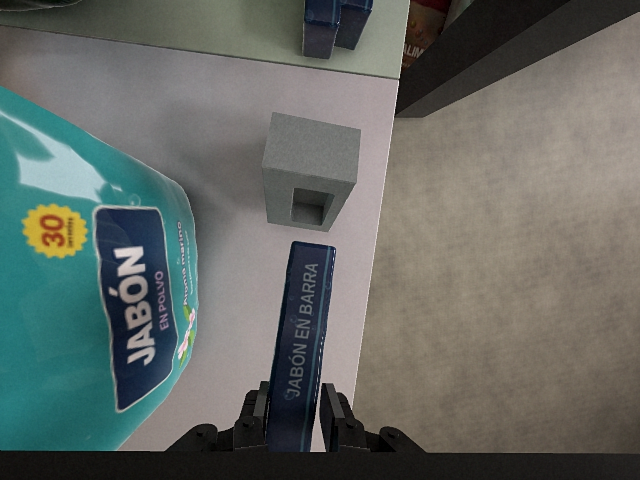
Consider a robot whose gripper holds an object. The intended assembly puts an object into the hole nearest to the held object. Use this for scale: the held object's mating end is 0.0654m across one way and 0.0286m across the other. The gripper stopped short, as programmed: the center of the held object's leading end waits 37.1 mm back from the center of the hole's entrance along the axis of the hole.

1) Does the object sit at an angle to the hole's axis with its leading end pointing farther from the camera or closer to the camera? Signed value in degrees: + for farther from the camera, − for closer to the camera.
-9
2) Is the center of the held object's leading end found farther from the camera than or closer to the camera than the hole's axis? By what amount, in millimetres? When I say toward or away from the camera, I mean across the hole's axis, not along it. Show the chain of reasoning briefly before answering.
Leading end at (310, 247), hole at (309, 209)
Gap along the axis ≈ 37.1 mm
Pushed straight in, it lands at (316, 200)
Its miss has a component of 9.8 px closer to the camera
Scale that way ≈ 0.53 px/mm
Offset = 9.8 / 0.53 = 18.5 mm
Answer: closer, 18.5 mm
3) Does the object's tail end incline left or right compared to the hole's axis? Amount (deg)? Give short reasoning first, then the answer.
Leading end at (310, 247)
50 mm back along its center line: (299, 319)
If it were straight, that would be at (300, 320)
The difference has a component of 0.9 px left
At about 1.49 px/mm, that's 0.9 / 1.49 = 0.6 mm
Its tail end leans asin(0.6 / 50) = 1° that way, so its leading end points right
Answer: left, 1°
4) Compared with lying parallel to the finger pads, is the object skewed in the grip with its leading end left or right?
right
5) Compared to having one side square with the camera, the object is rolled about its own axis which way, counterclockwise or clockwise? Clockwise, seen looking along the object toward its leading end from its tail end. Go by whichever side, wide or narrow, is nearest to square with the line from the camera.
clockwise
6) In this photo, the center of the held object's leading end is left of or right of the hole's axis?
right
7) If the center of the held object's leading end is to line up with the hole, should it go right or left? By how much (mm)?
left, 4.6 mm
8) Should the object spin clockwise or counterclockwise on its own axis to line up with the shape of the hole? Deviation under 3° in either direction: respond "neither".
neither
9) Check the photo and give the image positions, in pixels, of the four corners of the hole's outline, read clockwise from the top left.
(293, 186), (336, 194), (321, 226), (289, 220)
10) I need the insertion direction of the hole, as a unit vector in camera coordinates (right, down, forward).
[0.11, -0.95, 0.30]
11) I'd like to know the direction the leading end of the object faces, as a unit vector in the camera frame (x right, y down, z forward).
[0.14, -0.98, 0.14]
